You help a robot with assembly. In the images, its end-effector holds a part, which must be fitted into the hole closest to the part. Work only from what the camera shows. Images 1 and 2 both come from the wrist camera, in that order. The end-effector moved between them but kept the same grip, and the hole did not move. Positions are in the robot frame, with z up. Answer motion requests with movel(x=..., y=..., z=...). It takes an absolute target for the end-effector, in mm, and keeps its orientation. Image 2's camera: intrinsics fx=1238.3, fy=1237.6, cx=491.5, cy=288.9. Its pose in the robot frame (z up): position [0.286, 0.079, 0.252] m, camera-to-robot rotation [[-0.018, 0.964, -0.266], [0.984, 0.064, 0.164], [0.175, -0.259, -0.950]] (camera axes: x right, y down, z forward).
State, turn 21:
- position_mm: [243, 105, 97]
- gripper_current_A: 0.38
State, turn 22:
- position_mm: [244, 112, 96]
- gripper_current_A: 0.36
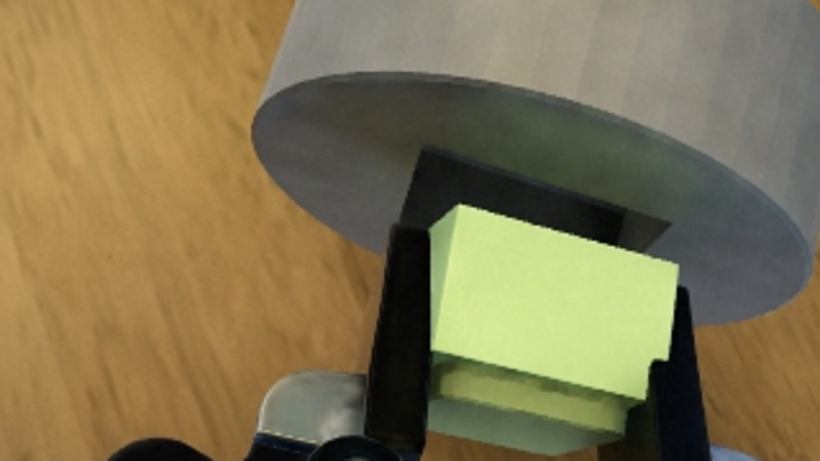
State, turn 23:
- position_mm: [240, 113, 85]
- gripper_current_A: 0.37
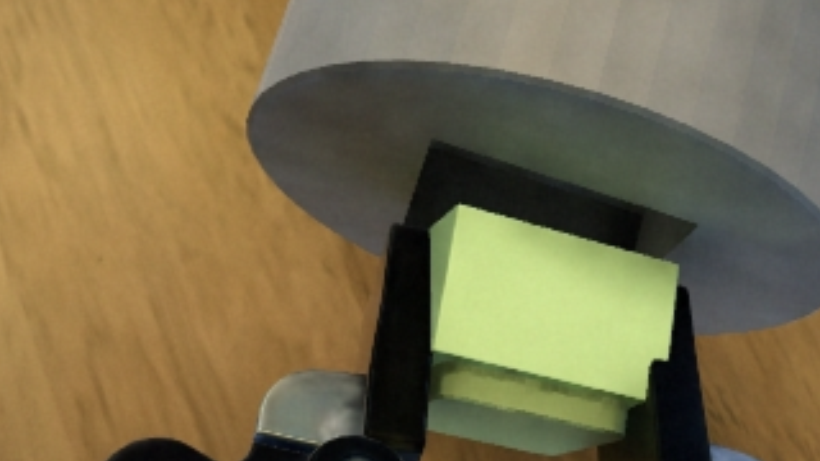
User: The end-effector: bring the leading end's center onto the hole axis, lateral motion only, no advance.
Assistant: movel(x=240, y=113, z=83)
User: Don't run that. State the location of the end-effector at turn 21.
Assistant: [243, 105, 97]
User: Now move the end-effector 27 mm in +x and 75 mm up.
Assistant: movel(x=267, y=113, z=160)
